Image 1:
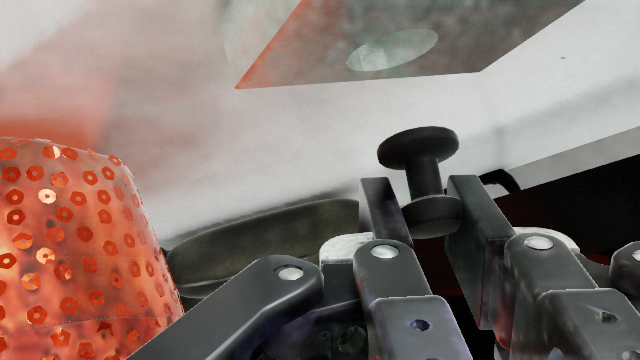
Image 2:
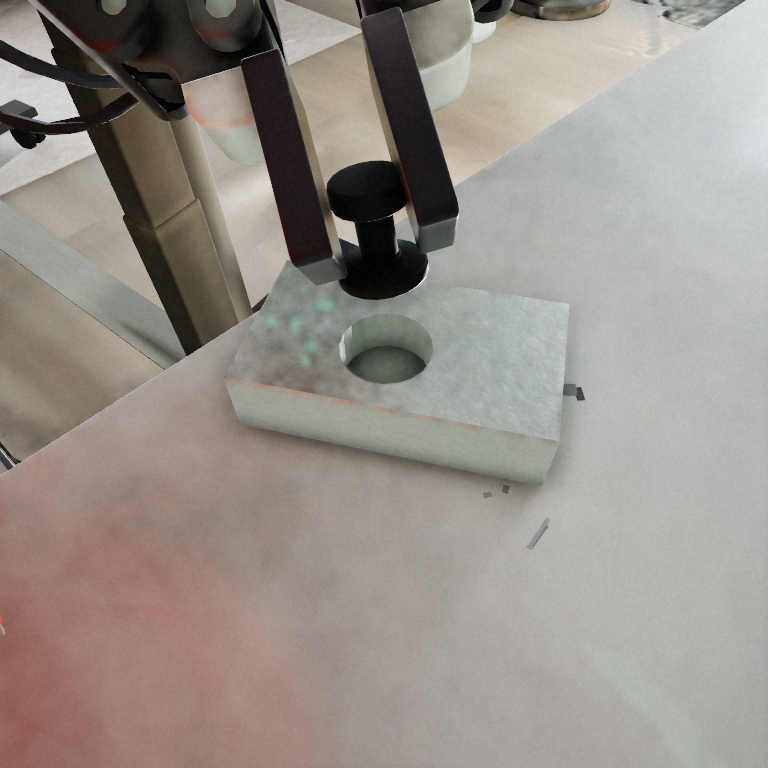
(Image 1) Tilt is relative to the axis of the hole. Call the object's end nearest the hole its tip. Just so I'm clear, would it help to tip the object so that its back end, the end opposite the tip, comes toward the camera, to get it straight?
No
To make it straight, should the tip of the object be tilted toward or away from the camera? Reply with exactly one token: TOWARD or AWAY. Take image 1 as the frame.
TOWARD
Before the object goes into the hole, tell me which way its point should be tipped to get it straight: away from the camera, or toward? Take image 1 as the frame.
Toward
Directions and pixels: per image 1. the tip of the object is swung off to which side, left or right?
right
